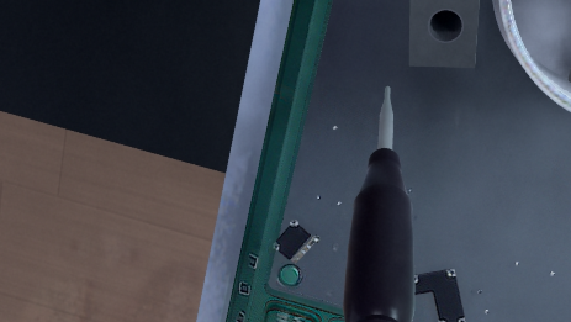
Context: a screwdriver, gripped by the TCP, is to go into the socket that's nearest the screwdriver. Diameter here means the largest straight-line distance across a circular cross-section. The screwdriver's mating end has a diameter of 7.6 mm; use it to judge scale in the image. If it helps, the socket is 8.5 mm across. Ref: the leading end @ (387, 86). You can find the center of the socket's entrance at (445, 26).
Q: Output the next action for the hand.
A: Tilt the screwdriver's rear end 5.0° left, pivoting on its leading end. Shift the screwdriver 12.2 mm right and 14.2 mm to the near side. Then guide it straight in.
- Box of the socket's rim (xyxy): [429, 10, 462, 41]
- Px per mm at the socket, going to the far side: 3.7
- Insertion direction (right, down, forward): [0.12, -0.60, 0.79]
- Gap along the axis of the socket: 11.0 mm
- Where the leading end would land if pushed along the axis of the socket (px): (391, 68)
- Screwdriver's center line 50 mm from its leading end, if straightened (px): (362, 196)
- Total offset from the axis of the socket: 18.7 mm
